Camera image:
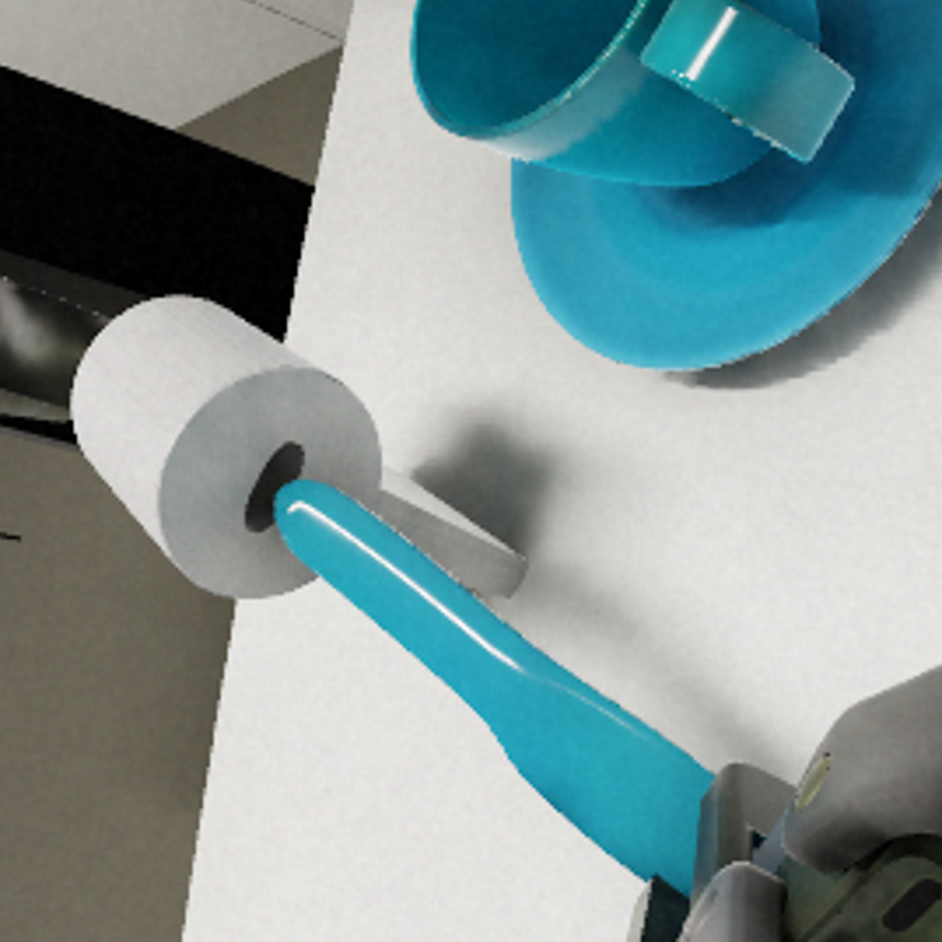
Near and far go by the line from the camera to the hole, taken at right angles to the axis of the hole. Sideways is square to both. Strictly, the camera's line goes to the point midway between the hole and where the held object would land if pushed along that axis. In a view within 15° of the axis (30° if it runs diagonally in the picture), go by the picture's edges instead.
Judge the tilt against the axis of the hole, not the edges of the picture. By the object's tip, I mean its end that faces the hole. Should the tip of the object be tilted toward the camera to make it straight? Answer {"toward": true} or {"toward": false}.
{"toward": false}
